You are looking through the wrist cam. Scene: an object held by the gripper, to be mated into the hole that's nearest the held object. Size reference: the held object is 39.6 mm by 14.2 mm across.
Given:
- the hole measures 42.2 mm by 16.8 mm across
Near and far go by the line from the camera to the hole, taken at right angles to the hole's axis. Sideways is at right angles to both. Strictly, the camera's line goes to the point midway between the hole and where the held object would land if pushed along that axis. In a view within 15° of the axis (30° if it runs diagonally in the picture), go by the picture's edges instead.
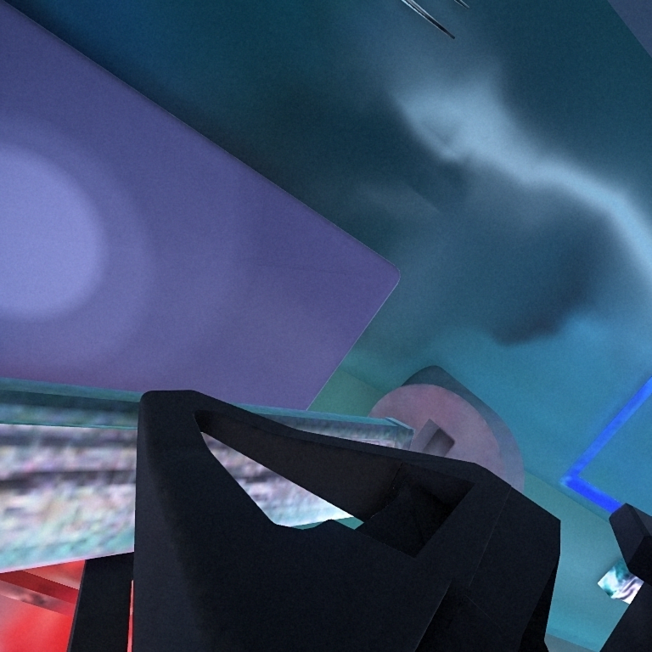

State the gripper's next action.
Swing the object's tail end 2° down in the image and 6° toward the camera, pivoting on its leading end. Twist it 18° clockwise, as seen from its tail end. Then push it straight in.
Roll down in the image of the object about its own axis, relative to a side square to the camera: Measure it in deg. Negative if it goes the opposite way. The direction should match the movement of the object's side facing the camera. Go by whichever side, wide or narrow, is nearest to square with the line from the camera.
+28
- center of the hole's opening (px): (419, 461)
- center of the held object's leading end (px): (392, 465)
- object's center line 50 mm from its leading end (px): (305, 468)
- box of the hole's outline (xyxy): [386, 418, 455, 506]
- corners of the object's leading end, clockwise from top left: (392, 417), (416, 430), (391, 517), (369, 499)
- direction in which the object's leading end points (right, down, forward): [0.76, 0.25, 0.61]
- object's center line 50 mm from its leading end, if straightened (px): (314, 472)
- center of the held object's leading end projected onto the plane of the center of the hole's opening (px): (419, 463)
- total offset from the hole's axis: 0.7 mm
